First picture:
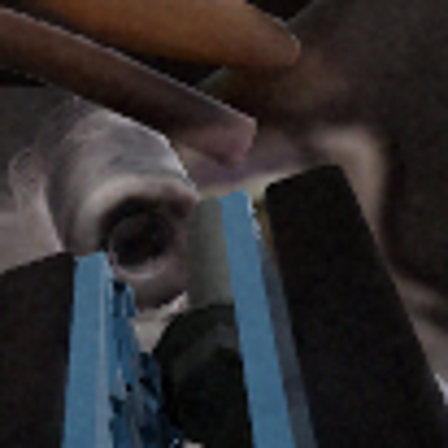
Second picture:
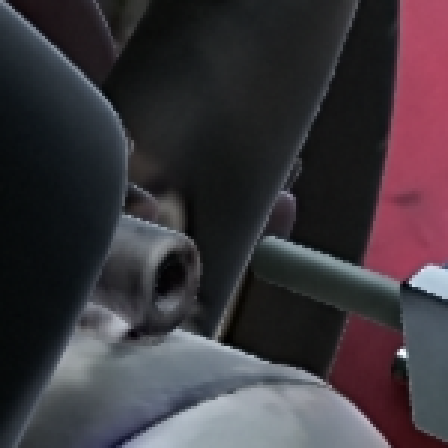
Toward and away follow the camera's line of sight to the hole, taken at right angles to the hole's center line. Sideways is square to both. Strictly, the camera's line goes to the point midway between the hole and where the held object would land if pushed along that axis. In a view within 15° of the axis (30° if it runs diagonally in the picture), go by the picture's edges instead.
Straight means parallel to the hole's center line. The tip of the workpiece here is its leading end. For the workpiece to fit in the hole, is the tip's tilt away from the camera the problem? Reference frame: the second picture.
Yes
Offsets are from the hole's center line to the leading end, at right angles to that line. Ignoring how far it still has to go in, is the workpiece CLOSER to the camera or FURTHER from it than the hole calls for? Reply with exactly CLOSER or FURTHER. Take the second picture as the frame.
FURTHER
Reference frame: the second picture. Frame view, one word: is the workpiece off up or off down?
up
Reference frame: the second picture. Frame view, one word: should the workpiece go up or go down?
down
